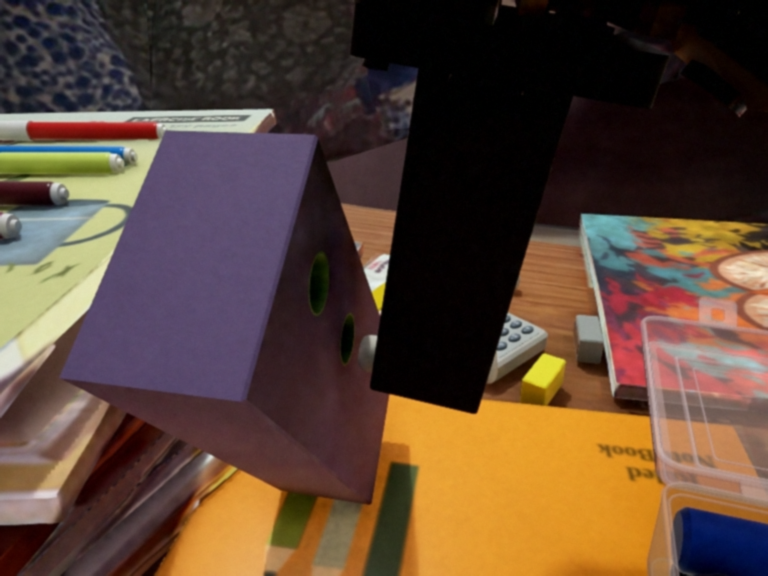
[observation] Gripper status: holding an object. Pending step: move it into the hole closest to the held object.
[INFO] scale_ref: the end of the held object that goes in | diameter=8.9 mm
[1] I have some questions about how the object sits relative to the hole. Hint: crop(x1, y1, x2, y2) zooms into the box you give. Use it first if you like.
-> crop(290, 260, 420, 390)
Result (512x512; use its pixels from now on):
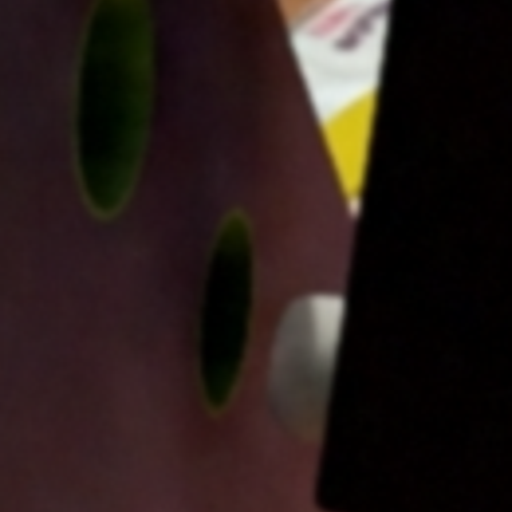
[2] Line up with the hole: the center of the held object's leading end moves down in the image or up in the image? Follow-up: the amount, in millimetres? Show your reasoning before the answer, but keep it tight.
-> Leading end at x=271, y=365, hole at x=227, y=311
Gap along the axis ≈ 2.6 mm
Pushed straight in, it lands at x=229, y=361
Its miss has a component of 49.0 px down in the image
Scale that way ≈ 16.96 px/mm
Offset = 49.0 / 16.96 = 2.9 mm
Answer: 2.9 mm up
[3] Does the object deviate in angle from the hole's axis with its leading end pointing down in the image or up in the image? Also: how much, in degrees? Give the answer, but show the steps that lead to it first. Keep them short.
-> Leading end at x=271, y=365
10 mm back along its center line: x=437, y=379
If it were straight, that would be at x=437, y=383
The difference has a component of 4.0 px up in the image
At about 17.21 px/mm, that's 4.0 / 17.21 = 0.2 mm
Its back end leans asin(0.2 / 10) = 1° that way, so its leading end points down in the image
Answer: 1° down
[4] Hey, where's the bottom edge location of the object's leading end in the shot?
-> x=265, y=436
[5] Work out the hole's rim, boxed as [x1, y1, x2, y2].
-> [200, 216, 252, 408]
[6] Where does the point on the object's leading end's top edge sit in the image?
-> x=277, y=296
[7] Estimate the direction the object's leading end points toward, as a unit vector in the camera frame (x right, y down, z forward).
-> [-0.98, -0.06, 0.20]
